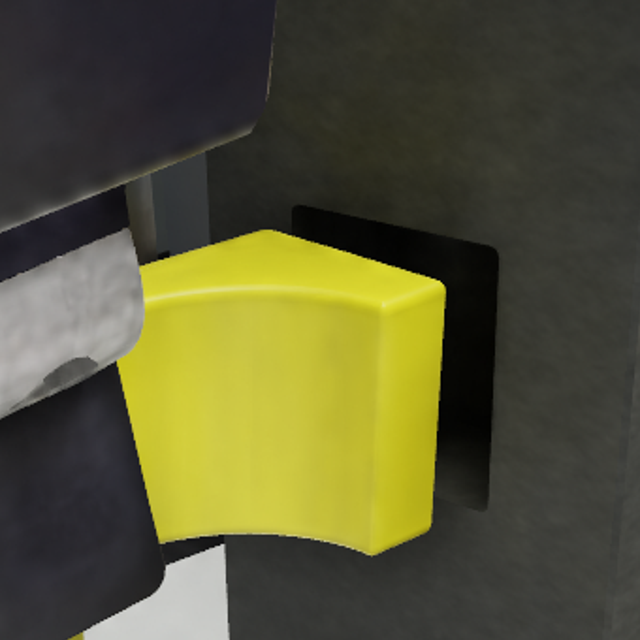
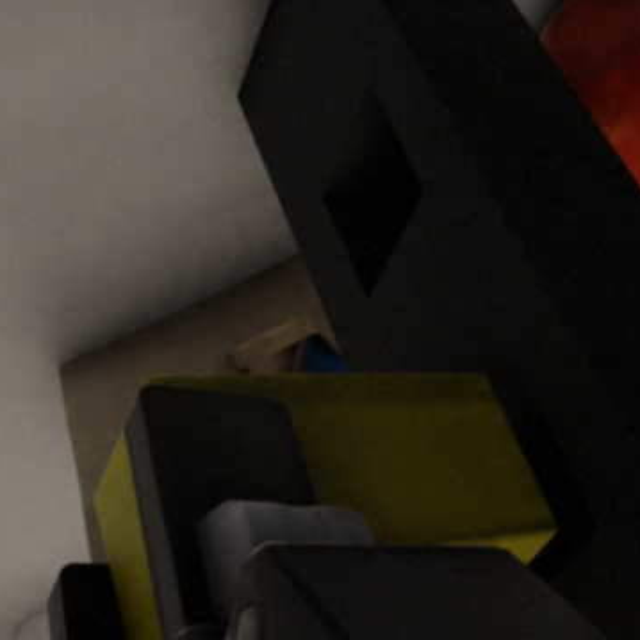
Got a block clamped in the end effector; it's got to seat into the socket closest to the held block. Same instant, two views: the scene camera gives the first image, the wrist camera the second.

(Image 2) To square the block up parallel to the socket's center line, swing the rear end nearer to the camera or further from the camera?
further
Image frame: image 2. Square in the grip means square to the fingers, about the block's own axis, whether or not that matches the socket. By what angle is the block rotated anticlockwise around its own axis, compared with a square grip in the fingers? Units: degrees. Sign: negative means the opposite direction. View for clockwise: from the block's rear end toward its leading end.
-7.8
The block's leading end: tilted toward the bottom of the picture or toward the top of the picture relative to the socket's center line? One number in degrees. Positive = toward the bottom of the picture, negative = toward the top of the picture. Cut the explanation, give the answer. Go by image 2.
0.4
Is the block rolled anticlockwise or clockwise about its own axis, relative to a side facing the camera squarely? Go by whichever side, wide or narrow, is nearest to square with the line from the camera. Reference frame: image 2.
anticlockwise
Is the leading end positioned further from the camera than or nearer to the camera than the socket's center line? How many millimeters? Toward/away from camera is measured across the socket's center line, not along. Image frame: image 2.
0.4 mm further
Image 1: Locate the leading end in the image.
[349, 378]
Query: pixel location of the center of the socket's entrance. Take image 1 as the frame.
[386, 358]
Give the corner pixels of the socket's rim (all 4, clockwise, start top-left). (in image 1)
[287, 197], [499, 248], [487, 522], [293, 448]
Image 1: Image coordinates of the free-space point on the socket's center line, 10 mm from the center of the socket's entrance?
[328, 384]
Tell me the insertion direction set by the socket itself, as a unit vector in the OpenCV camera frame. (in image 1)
[0.75, -0.39, 0.53]
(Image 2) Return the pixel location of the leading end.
[480, 496]
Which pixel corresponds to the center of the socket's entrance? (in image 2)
[513, 494]
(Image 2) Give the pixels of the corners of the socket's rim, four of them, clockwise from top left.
[515, 361], [601, 526], [511, 626], [441, 468]
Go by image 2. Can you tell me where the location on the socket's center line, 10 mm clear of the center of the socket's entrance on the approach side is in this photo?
[465, 499]
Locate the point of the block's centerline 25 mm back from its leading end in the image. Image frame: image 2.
[354, 509]
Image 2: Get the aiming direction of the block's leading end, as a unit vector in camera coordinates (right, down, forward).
[0.82, 0.01, 0.57]
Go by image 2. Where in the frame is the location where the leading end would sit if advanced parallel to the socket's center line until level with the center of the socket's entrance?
[512, 493]
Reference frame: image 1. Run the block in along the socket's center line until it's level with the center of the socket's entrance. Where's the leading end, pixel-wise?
[387, 362]
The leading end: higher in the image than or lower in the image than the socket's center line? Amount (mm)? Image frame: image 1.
0.4 mm lower
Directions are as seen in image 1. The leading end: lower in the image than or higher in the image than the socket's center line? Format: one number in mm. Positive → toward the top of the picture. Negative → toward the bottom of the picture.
-0.4
